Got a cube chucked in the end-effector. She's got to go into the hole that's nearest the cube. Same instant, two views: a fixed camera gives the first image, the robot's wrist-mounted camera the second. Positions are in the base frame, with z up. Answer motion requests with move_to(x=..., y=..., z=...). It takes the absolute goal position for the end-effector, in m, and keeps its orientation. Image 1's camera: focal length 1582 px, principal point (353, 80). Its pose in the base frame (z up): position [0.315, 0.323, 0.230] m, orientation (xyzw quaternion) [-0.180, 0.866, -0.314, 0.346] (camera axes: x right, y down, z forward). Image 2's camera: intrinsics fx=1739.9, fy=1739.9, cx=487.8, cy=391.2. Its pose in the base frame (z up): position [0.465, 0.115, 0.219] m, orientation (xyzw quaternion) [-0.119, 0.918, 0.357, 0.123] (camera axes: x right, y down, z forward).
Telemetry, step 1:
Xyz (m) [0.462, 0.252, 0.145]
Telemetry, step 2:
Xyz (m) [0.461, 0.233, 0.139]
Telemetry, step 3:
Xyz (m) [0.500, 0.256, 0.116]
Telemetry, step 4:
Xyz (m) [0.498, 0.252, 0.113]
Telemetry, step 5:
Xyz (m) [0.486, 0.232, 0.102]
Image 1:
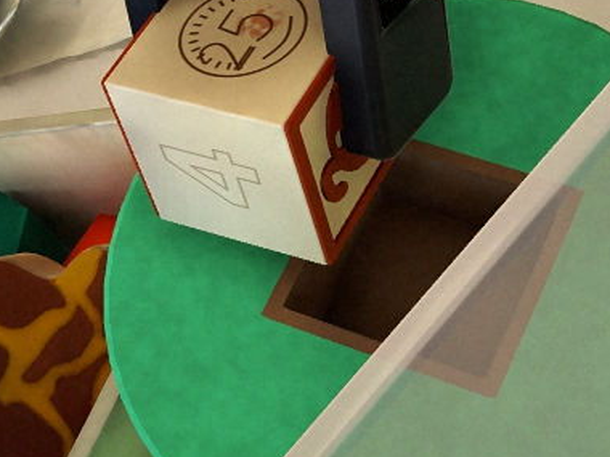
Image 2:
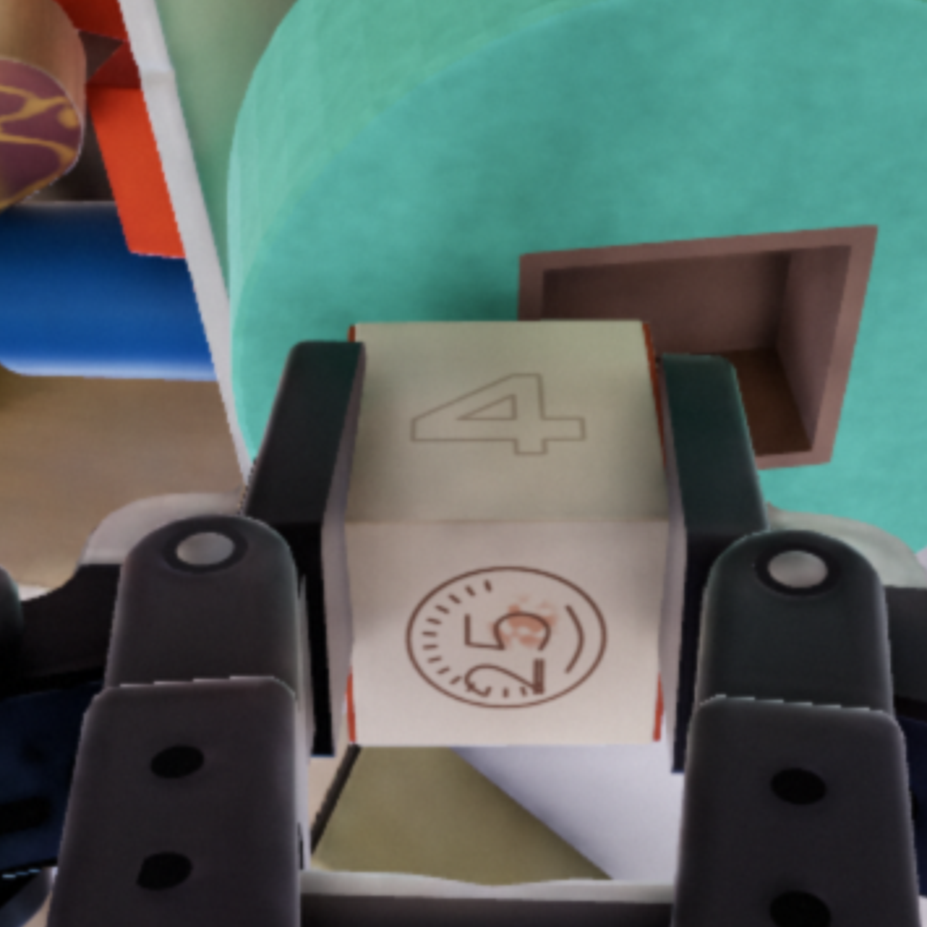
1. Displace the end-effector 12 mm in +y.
move_to(x=0.486, y=0.244, z=0.102)

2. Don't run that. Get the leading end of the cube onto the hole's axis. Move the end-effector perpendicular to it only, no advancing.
move_to(x=0.466, y=0.231, z=0.093)
